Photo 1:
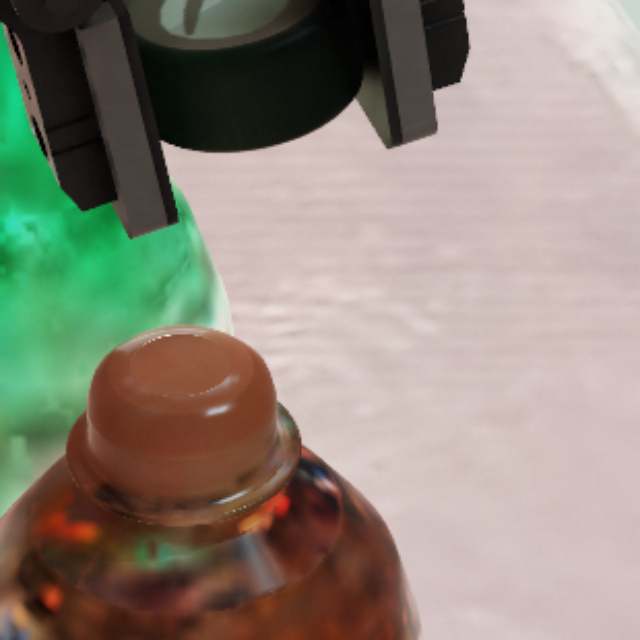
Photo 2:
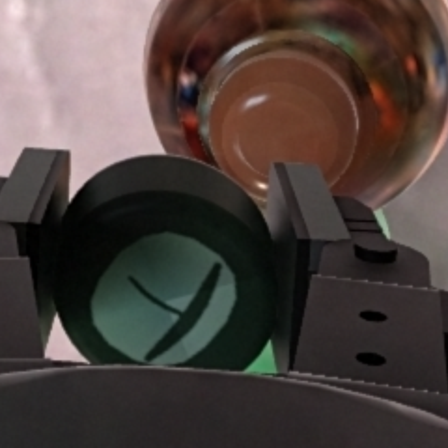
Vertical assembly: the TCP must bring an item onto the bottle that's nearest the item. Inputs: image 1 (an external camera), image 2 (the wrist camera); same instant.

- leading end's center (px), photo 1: (250, 98)
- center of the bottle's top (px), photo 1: (180, 364)
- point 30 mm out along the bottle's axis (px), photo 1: (172, 184)
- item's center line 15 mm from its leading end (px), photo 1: (229, 2)
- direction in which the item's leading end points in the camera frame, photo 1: [0.17, 0.78, 0.60]
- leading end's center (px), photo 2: (165, 245)
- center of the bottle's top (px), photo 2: (279, 140)
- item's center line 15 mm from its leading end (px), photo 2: (162, 297)
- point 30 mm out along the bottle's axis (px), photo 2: (263, 196)
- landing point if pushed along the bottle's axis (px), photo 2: (200, 169)
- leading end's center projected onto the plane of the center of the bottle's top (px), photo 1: (256, 317)
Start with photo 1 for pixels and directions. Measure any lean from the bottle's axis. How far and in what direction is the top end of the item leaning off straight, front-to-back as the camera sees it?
3° away from the camera
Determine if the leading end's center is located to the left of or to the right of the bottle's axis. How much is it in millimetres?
right, 10.7 mm
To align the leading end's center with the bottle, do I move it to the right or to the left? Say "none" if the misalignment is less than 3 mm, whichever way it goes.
left
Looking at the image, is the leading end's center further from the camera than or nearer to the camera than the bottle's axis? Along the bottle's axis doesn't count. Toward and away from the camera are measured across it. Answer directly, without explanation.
further
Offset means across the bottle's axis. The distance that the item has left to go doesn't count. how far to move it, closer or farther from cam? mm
closer, 10.3 mm
